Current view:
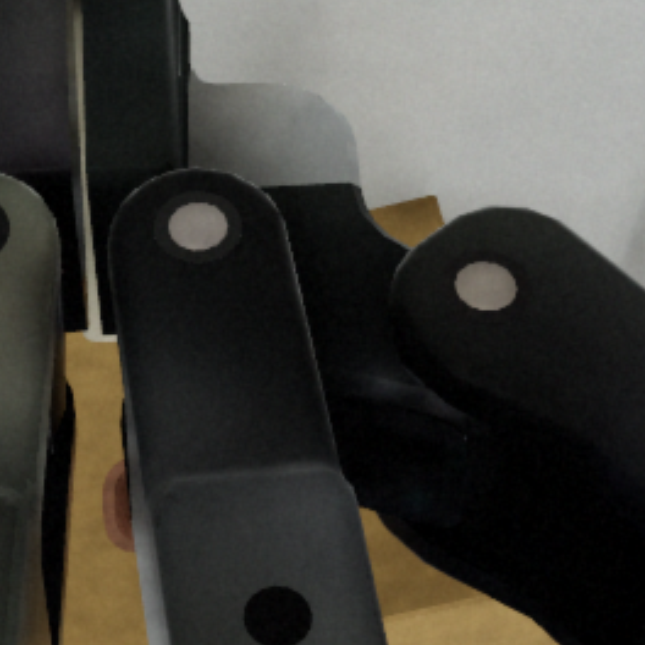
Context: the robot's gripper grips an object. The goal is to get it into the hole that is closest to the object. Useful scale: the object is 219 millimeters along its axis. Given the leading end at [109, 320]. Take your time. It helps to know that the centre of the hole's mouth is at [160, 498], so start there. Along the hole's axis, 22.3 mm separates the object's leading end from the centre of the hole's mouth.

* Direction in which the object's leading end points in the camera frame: [0.03, 0.70, 0.72]
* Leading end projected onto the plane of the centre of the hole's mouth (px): [156, 440]
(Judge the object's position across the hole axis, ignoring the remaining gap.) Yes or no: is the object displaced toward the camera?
No
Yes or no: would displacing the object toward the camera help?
Yes
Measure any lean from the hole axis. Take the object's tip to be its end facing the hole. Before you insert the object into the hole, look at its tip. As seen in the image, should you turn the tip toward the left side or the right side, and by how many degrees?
The right side, 11.0 degrees
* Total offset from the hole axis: 7.7 mm
